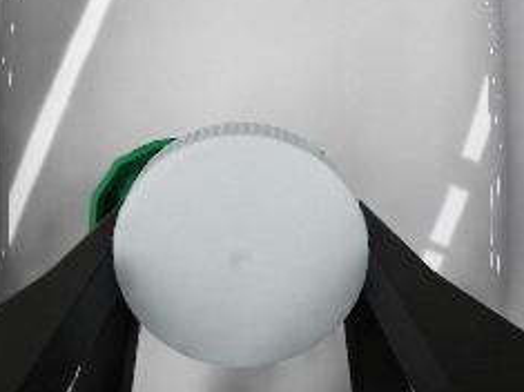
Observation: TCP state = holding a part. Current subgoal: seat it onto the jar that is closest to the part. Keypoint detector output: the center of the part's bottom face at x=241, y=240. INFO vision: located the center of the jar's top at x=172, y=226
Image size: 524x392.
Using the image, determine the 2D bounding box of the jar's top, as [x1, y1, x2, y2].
[88, 140, 260, 311]

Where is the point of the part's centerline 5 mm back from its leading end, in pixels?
x=240, y=251

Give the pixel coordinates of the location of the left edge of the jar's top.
x=86, y=224

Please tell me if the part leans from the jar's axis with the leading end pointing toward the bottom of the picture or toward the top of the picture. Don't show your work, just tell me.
Up

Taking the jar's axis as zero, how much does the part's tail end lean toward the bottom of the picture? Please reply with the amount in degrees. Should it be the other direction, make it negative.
14

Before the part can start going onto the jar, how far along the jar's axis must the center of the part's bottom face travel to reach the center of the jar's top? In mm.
Hard to tell when looking along the axis: roughly 11 to 24 mm. A side view would help.

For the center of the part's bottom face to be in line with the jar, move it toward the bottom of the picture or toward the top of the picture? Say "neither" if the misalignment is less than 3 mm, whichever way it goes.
neither

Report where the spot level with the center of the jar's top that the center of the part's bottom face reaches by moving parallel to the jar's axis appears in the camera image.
x=241, y=229

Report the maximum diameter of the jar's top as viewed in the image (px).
177 px

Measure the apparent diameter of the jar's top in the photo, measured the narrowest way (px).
170 px

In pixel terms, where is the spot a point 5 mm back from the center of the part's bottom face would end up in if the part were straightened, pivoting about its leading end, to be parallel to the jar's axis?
x=241, y=244

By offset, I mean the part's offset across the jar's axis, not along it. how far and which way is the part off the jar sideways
13.5 mm right

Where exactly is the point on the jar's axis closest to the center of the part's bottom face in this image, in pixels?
x=162, y=237
